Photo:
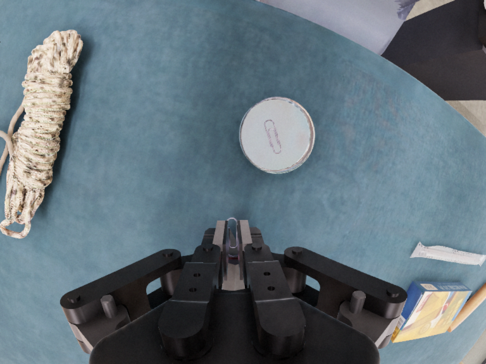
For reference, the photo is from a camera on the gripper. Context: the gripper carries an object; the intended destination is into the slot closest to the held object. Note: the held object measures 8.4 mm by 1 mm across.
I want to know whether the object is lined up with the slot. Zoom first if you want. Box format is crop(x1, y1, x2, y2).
crop(200, 180, 300, 280)
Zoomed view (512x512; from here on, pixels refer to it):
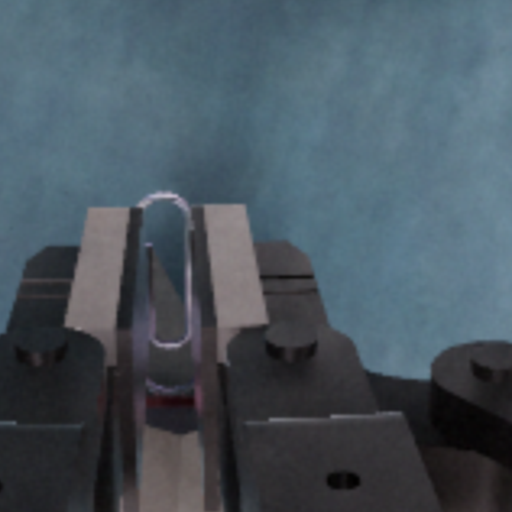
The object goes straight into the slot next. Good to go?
Not yet. Tilt the object's rear end 4° right, pivoting on its leading end. Shift the object 0.6 mm right and 1.5 mm closer to the camera. Then guide it straight in.
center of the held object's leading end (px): (172, 395)
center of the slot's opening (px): (176, 401)
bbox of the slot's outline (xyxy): [138, 397, 215, 406]
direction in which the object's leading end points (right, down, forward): [0.02, 0.98, 0.20]
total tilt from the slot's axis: 4°
